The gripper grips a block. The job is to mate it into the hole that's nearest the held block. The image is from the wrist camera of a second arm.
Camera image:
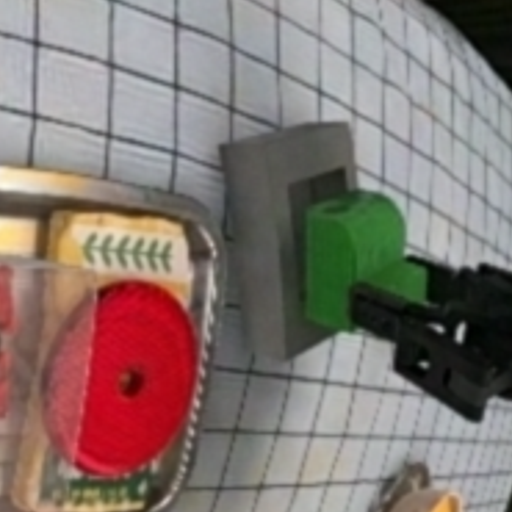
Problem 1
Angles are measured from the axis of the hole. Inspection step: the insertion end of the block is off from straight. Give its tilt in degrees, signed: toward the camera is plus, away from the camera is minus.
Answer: 3.0°

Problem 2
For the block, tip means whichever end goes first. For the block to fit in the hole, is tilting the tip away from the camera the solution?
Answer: Yes

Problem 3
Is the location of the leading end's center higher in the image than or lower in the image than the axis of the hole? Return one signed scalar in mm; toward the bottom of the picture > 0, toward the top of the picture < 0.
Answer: 10.2

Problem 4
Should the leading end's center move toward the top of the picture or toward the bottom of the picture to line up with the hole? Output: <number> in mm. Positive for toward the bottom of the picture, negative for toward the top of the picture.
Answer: -10.2

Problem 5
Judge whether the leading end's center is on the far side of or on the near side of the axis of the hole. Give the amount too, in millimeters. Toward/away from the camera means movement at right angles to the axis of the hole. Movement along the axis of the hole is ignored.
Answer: Can't tell exactly from this view: probably between 5.0 mm to the near side and 8.0 mm to the far side. A closer look or another angle would help.

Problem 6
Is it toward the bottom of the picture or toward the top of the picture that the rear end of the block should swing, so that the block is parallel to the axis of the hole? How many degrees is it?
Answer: 6.6° up

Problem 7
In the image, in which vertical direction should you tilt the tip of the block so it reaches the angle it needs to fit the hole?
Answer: Down
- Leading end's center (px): (333, 251)
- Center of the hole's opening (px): (324, 232)
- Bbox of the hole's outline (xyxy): [286, 165, 355, 303]
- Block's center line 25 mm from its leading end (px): (365, 262)
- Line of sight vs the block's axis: 58.9°
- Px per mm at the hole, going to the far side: 0.9
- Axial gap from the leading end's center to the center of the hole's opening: 6.5 mm
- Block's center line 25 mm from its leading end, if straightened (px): (365, 256)
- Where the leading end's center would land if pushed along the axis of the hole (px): (325, 250)
